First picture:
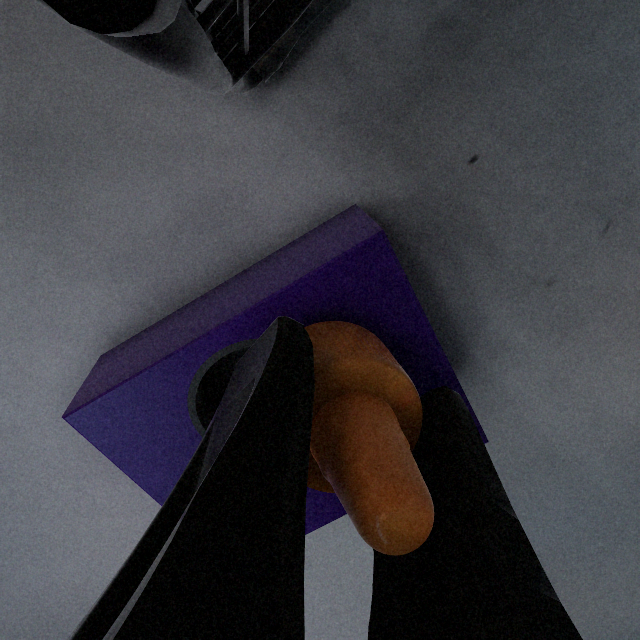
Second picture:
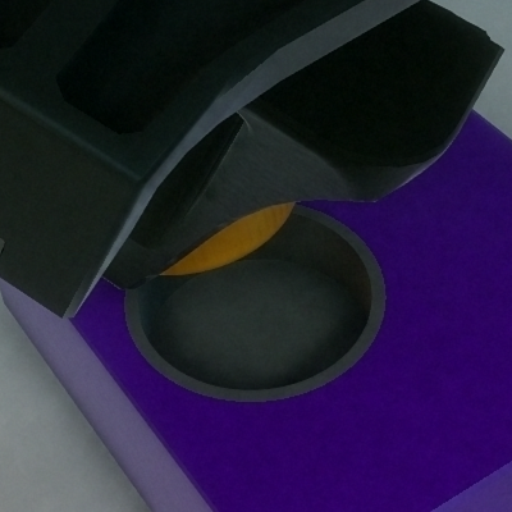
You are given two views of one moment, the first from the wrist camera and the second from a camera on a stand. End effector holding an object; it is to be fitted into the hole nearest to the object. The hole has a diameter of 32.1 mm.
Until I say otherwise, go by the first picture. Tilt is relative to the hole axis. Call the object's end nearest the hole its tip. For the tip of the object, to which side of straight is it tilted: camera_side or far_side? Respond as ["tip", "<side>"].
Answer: ["tip", "far_side"]
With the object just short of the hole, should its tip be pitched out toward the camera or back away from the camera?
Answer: Out toward the camera
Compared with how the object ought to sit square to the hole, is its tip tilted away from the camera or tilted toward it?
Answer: Away from the camera
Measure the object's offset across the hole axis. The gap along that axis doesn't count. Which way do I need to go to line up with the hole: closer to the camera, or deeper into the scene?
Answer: Deeper into the scene.
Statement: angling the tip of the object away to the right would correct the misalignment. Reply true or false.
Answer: true
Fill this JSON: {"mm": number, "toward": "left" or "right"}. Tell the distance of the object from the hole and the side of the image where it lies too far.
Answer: {"mm": 16, "toward": "right"}
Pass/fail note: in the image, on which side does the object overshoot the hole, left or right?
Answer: Right
